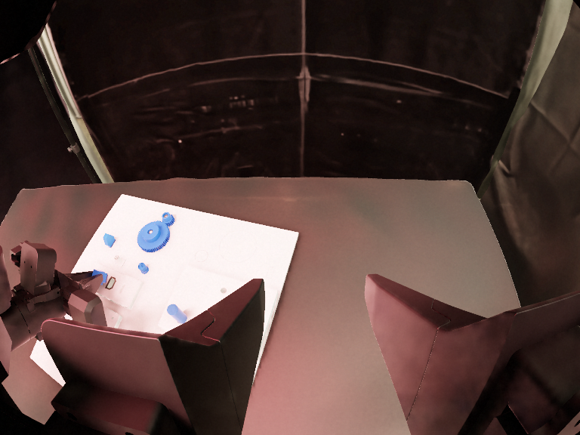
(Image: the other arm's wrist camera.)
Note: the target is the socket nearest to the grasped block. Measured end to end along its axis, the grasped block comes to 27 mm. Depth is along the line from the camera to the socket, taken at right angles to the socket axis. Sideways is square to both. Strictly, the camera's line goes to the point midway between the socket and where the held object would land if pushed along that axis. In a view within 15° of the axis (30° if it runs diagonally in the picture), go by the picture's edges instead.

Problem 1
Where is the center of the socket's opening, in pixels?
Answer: (111, 283)
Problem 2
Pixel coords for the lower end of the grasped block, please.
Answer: (105, 278)
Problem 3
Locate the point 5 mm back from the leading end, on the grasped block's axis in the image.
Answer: (103, 277)
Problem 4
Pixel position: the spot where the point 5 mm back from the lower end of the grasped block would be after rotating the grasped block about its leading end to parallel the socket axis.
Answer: (104, 276)
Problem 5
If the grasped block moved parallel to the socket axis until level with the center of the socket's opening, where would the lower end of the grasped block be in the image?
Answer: (111, 283)
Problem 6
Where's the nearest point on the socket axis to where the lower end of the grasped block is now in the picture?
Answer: (105, 278)
